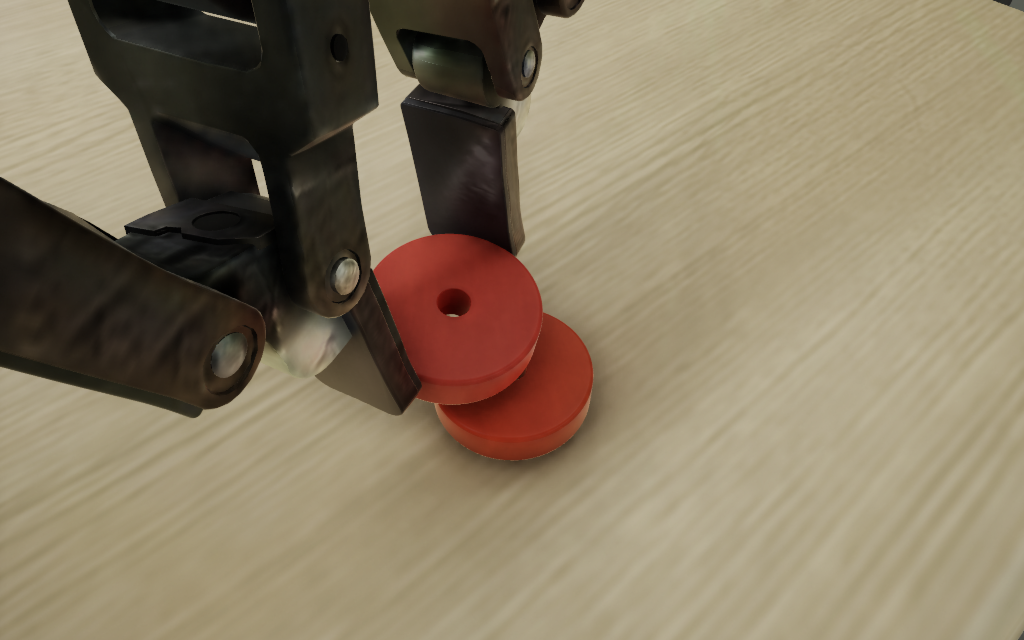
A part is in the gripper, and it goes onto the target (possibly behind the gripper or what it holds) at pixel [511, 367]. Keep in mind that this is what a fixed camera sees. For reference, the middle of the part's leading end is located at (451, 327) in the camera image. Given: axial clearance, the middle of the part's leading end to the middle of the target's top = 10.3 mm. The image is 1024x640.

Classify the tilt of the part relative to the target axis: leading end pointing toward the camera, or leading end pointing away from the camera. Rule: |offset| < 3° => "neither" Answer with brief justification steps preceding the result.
If it were straight, the part would be seen about 38° from end-on
It's seen about 32° from end-on
Its upper end leans 38 - 32 = 6° toward the camera, so its leading end points away from the camera
Answer: away

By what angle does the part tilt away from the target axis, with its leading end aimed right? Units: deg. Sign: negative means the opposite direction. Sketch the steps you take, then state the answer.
Leading end at (451, 327)
10 mm back along its center line: (454, 301)
If it were straight, that would be at (447, 297)
The difference has a component of 6.5 px right
At about 5.01 px/mm, that's 6.5 / 5.01 = 1.3 mm
Its upper end leans asin(1.3 / 10) = 7° that way, so its leading end points left
Answer: -7

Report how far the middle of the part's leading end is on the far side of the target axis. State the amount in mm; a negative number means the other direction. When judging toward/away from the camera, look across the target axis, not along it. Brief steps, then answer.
Leading end at (451, 327), target at (511, 367)
Gap along the axis ≈ 10.3 mm
Pushed straight on, it lands at (455, 355)
Its miss has a component of 15.2 px away from the camera
Scale that way ≈ 3.67 px/mm
Offset = 15.2 / 3.67 = 4.1 mm
Answer: 4.1

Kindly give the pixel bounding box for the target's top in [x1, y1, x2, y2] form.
[429, 305, 593, 440]

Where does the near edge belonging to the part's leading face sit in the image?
(453, 406)

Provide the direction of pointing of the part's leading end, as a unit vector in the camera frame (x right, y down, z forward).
[-0.13, 0.53, 0.84]

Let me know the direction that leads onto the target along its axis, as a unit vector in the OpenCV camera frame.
[0.01, 0.62, 0.78]

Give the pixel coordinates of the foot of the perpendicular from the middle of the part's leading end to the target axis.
(511, 339)
